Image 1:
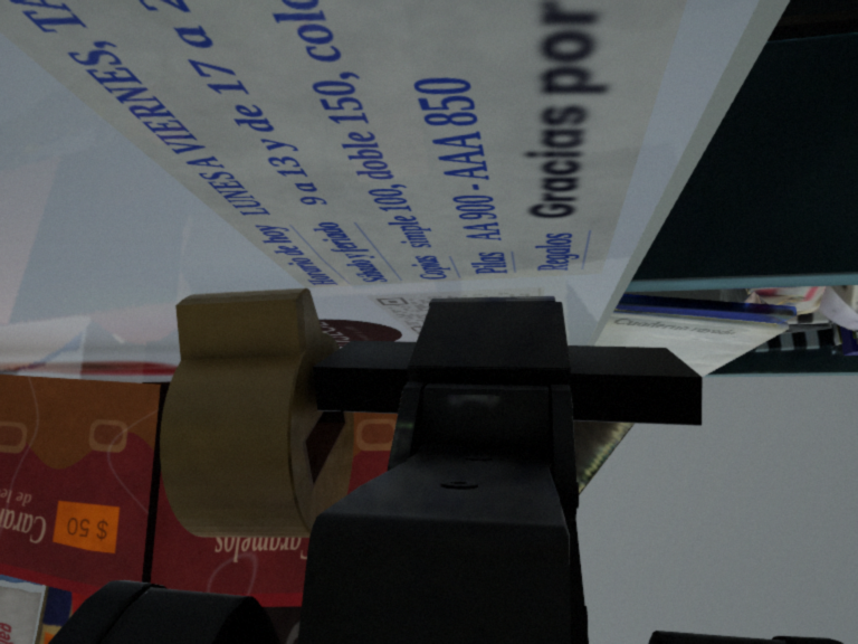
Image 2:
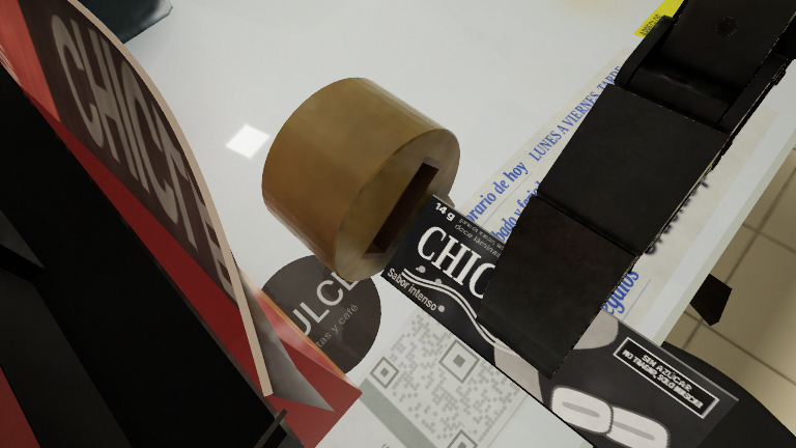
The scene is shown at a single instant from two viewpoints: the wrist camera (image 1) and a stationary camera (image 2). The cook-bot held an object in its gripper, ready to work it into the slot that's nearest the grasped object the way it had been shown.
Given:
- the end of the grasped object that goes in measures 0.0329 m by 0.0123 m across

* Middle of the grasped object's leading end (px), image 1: [334, 372]
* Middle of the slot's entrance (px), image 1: [327, 431]
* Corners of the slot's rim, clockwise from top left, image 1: [339, 385], [345, 422], [313, 484], [305, 441]
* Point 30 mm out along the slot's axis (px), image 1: [430, 428]
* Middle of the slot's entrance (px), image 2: [402, 210]
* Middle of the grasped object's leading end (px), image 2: [411, 236]
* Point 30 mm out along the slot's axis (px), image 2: [476, 268]
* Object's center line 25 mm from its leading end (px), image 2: [467, 278]
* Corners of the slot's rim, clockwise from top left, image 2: [422, 162], [439, 169], [384, 253], [364, 253]
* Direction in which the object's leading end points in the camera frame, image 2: [-0.72, -0.53, 0.44]
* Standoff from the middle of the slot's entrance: 2 mm
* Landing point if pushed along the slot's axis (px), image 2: [407, 233]
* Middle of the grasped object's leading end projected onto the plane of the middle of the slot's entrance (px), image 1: [328, 372]
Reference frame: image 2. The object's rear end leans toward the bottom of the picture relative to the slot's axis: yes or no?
No
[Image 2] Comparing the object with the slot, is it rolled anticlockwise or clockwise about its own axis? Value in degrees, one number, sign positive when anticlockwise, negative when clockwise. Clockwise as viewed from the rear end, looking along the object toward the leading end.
-9
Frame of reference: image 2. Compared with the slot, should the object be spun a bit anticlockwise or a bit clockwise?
anticlockwise
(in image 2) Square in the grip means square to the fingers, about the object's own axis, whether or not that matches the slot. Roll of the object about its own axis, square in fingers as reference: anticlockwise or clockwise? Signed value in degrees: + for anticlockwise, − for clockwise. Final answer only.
-11
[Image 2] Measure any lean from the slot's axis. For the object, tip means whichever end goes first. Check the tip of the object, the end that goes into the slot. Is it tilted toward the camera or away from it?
Away from it
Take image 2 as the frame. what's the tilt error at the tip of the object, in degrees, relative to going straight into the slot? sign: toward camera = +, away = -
-3°
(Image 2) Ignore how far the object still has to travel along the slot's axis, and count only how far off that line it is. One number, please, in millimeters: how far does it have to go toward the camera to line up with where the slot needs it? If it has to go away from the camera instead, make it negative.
+16 mm
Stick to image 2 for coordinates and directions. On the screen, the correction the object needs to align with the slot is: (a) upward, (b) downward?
(a) upward
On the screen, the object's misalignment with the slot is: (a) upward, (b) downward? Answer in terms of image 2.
(b) downward
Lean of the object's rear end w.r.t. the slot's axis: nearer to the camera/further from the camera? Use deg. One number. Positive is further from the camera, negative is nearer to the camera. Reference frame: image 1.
-1
